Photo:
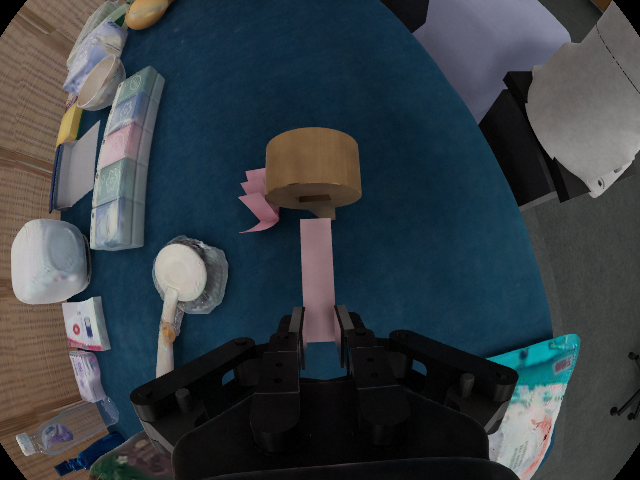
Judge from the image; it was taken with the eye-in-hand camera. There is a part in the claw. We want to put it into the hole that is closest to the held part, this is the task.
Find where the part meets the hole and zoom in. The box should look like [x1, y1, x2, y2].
[260, 160, 460, 360]
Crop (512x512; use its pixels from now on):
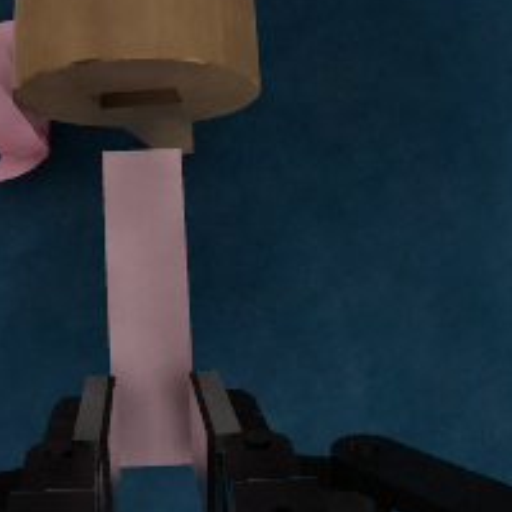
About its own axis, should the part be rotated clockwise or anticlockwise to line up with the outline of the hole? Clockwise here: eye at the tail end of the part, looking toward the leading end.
Anticlockwise
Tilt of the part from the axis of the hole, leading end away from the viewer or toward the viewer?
Away
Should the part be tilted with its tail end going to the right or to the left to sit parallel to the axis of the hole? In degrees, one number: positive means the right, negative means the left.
-1
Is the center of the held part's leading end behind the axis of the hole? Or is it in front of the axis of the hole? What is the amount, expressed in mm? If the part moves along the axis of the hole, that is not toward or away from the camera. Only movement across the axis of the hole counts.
Hard to tell from this view: somewhere between 8.0 mm in front and 2.0 mm behind. I'd look again from closer, or from another side.
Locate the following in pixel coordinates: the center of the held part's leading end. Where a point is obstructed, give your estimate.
[141, 155]
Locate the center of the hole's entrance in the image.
[136, 98]
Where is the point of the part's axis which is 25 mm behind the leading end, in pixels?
[146, 256]
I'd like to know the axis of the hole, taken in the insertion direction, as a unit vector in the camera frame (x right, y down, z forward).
[-0.03, -0.99, 0.12]
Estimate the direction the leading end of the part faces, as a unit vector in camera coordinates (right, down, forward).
[-0.05, -0.98, 0.19]
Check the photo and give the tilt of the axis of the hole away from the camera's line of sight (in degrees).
74
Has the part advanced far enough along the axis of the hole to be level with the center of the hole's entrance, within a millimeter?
No
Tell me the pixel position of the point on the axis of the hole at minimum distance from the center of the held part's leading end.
[137, 157]
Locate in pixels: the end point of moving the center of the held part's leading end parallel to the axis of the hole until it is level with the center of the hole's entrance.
[140, 96]
